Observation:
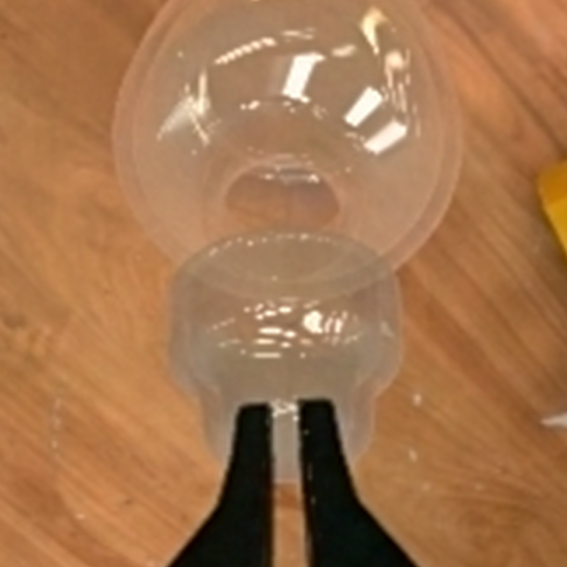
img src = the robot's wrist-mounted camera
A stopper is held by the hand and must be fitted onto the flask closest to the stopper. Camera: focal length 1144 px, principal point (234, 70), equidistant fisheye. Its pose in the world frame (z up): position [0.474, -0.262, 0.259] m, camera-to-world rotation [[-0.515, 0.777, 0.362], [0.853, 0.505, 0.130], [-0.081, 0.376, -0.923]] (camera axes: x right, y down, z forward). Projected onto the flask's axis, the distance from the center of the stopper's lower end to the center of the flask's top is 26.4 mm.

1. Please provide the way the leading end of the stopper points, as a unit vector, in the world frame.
[-0.28, -0.27, -0.92]
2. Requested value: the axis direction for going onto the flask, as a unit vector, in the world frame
[0.00, 0.00, -1.00]
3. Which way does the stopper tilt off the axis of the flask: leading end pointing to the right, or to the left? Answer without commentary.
left
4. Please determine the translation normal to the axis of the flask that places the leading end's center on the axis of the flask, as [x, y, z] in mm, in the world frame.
[1.2, -1.1, 0.0]
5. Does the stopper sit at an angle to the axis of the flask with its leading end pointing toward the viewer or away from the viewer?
toward
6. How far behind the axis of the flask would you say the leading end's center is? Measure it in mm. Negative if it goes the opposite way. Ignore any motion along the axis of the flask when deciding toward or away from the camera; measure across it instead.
-0.5
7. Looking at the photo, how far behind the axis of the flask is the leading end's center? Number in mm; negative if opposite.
-0.5
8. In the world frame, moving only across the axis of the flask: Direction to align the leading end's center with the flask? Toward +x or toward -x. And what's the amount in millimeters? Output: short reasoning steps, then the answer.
Move to the right ≈ -1.5 mm, along [-0.47, 0.88, 0.00]
Move away from the viewer ≈ 0.5 mm, along [0.88, 0.47, 0.00]
x: -1.5 × -0.47 + 0.5 × 0.88 = 1.1 mm
Answer: 1.1 mm +x
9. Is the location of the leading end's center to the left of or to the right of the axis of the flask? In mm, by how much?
1.5 mm right
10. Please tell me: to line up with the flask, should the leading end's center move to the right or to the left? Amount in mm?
1.5 mm left
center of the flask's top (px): (280, 219)
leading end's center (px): (282, 295)
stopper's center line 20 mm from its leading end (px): (287, 399)
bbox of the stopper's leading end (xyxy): [166, 223, 398, 356]
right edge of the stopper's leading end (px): (398, 294)
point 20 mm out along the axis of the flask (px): (275, 277)
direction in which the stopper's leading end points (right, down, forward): [-0.01, -0.70, 0.72]
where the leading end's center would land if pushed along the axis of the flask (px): (289, 218)
